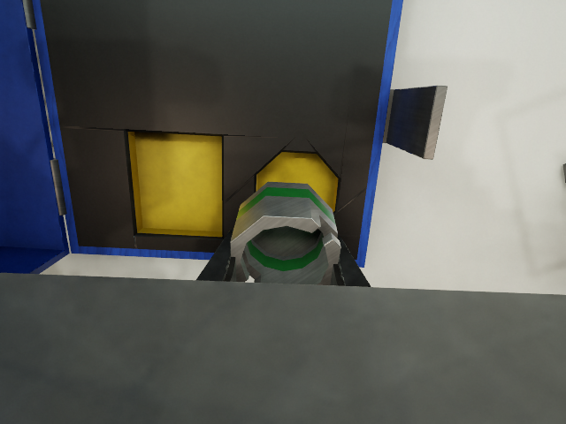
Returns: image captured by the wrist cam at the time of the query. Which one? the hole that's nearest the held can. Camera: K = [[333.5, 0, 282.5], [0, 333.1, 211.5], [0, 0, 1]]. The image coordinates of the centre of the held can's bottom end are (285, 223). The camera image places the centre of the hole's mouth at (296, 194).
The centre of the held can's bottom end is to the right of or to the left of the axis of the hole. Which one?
Left

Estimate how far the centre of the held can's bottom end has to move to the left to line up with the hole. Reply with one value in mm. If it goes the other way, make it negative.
-6.2

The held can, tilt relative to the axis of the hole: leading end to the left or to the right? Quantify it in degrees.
1° right

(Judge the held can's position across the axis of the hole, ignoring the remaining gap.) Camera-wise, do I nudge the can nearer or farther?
nearer

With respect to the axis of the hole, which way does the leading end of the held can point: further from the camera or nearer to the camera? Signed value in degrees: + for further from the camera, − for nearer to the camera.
-11

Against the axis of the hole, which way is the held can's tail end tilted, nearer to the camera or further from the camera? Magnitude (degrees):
11° further
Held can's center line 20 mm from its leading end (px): (284, 248)
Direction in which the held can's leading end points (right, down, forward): [0.02, -0.49, 0.87]
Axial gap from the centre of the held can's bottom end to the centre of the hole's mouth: 27.0 mm
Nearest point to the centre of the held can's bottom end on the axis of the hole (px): (298, 209)
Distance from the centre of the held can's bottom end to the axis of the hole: 8.7 mm
